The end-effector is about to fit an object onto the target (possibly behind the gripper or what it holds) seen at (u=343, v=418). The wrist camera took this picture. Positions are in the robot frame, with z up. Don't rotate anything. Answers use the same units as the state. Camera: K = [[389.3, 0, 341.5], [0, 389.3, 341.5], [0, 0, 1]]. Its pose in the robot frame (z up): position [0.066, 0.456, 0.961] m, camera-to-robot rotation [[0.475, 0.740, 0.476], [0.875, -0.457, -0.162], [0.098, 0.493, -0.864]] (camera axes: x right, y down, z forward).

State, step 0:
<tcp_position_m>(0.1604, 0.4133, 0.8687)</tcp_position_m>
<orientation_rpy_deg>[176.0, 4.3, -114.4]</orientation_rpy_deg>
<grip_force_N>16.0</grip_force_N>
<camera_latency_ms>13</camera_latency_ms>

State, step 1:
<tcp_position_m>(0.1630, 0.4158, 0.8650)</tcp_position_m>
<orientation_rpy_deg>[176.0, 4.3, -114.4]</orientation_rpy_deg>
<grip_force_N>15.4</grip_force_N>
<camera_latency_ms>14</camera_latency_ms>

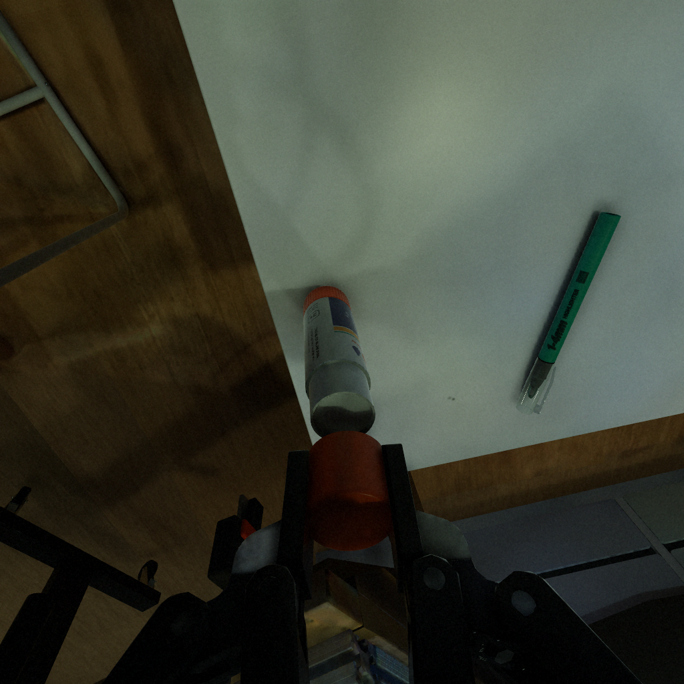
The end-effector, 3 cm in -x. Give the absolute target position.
(0.1330, 0.4158, 0.8650)
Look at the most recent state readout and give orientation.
[176.0, 4.3, -114.4]
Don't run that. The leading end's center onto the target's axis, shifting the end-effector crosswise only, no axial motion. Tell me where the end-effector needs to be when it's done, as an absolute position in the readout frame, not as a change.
(0.1552, 0.4200, 0.8650)
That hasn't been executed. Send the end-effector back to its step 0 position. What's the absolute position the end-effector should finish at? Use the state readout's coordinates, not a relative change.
(0.1604, 0.4133, 0.8687)
